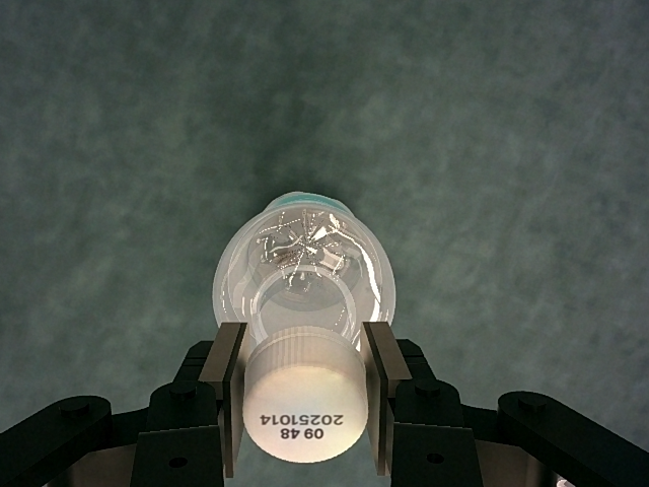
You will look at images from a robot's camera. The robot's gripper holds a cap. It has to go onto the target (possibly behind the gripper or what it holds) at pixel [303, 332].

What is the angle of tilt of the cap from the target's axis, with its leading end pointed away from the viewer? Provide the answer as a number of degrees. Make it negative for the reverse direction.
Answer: -17

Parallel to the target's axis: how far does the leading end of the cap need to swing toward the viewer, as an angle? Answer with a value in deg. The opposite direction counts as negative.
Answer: -17

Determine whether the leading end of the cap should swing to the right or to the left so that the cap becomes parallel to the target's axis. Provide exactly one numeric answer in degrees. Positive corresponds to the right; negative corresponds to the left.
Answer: +1

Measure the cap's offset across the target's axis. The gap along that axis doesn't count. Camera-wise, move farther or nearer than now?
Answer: Nearer

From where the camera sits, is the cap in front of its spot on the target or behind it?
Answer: behind

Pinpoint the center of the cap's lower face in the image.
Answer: [305, 377]

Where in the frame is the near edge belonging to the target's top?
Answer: [304, 285]

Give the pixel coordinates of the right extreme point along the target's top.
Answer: [351, 333]

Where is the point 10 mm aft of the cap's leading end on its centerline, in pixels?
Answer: [305, 403]

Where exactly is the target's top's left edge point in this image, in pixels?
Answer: [254, 331]

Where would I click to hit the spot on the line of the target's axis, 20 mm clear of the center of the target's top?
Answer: [302, 357]

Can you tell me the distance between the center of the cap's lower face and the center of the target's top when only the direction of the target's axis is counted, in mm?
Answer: 6

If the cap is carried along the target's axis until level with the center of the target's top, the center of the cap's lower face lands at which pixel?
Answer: [305, 369]

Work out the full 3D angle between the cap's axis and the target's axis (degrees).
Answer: 17
